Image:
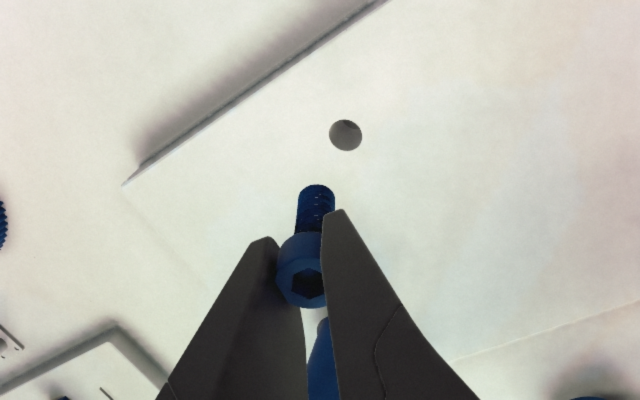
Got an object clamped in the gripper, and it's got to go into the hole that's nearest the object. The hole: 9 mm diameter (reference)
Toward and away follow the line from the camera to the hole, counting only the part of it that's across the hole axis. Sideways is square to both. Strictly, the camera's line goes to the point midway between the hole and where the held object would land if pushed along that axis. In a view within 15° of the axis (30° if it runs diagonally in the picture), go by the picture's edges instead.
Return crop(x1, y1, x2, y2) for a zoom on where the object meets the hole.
crop(180, 10, 470, 300)
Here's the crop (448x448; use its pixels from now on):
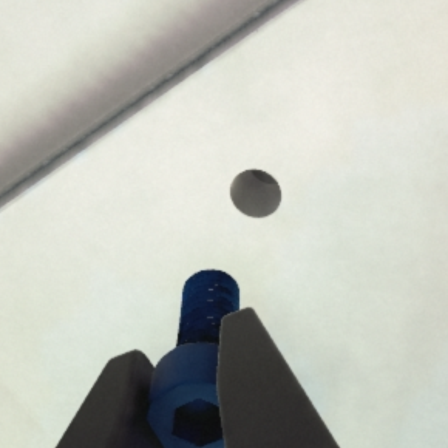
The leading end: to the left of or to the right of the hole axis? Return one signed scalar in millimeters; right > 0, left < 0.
0.6
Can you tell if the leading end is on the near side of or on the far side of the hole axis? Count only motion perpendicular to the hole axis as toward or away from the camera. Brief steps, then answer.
Leading end at x=211, y=290, hole at x=255, y=193
Gap along the axis ≈ 35.3 mm
Pushed straight in, it lands at x=262, y=187
Its miss has a component of 9.5 px to the near side
Scale that way ≈ 5.14 px/mm
Offset = 9.5 / 5.14 = 1.8 mm
So: near side
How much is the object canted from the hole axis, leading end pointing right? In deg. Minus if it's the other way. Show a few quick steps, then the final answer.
Leading end at x=211, y=290
20 mm back along its center line: x=203, y=379
If it were straight, that would be at x=170, y=372
The difference has a component of 32.1 px right
At about 8.06 px/mm, that's 32.1 / 8.06 = 4.0 mm
Its back end leans asin(4.0 / 20) = 12° that way, so its leading end points left
So: -12
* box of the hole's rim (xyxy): [230, 169, 280, 217]
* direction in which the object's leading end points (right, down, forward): [0.05, -0.55, 0.83]
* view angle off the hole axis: 28 deg
